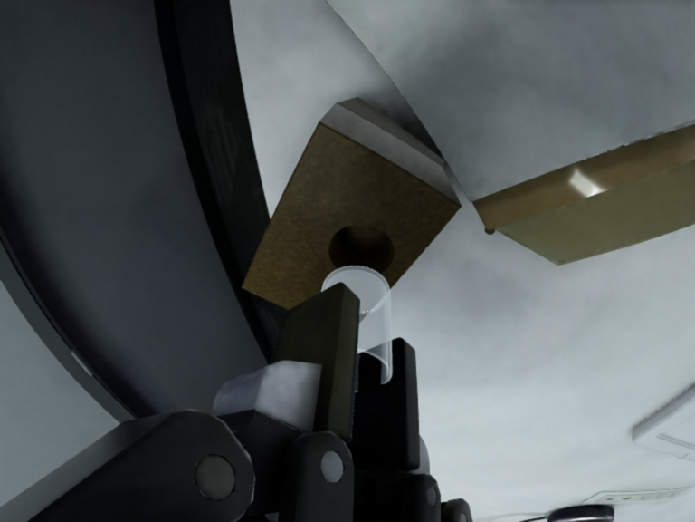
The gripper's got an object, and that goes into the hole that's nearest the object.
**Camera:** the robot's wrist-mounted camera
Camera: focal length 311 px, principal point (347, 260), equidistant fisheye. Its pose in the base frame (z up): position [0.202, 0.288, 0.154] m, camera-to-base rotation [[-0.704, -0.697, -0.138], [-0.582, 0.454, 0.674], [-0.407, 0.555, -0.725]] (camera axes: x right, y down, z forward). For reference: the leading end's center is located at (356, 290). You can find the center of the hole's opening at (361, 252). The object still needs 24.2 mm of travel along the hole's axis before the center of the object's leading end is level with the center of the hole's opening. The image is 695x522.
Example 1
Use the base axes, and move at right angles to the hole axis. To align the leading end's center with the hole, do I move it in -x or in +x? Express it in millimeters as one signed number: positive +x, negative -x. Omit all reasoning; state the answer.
-2
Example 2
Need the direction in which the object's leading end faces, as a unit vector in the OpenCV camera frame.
[0.09, -0.61, 0.78]
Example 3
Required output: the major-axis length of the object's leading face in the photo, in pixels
67 px
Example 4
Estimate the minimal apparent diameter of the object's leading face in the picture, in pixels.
49 px
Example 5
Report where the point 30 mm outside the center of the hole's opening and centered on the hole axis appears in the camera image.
(356, 308)
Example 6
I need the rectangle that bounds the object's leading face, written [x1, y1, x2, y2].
[322, 264, 390, 313]
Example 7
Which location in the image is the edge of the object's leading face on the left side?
(322, 287)
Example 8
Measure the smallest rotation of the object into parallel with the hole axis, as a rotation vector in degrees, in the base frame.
[1, 0, 0]
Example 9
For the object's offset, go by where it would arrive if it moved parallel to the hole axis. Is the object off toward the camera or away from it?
toward
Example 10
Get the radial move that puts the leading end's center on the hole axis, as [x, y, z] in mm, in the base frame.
[-1.6, 1.4, -0.1]
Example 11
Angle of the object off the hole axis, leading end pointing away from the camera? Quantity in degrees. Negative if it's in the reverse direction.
-0.9
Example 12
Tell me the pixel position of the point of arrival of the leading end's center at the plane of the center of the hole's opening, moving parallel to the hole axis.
(360, 248)
